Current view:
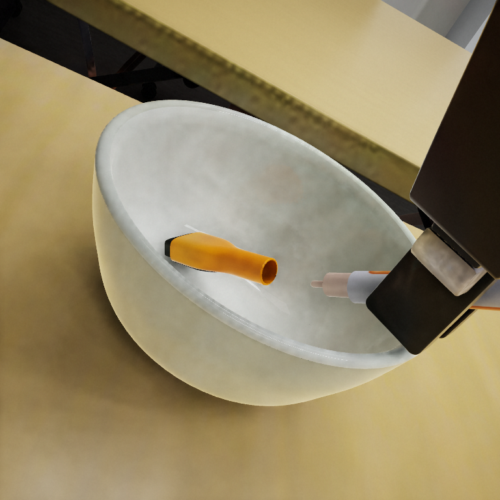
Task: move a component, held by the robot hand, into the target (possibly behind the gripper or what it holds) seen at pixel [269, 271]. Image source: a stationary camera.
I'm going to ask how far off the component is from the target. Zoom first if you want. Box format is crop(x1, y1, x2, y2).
crop(230, 180, 420, 370)
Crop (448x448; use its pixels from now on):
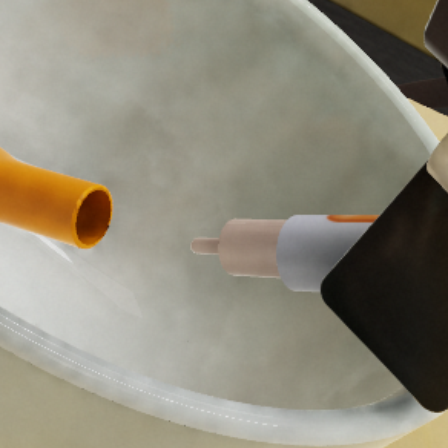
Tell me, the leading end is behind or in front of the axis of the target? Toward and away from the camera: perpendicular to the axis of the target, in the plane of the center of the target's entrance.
in front
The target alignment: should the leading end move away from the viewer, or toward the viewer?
away
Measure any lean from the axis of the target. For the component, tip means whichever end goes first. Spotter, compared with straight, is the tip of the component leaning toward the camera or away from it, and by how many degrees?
Away from the camera, 6.4°
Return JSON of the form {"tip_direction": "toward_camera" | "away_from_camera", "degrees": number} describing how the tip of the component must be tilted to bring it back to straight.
{"tip_direction": "toward_camera", "degrees": 6.4}
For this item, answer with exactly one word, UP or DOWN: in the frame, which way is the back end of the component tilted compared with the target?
UP
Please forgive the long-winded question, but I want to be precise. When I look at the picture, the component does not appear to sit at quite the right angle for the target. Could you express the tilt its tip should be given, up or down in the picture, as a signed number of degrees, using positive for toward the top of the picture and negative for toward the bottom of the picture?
+12.2°
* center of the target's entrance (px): (93, 217)
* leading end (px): (192, 245)
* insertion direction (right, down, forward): [-0.76, -0.22, 0.61]
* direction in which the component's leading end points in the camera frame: [-0.74, 0.01, 0.67]
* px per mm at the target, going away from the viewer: 3.7
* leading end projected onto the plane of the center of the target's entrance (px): (83, 212)
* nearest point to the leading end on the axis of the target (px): (201, 250)
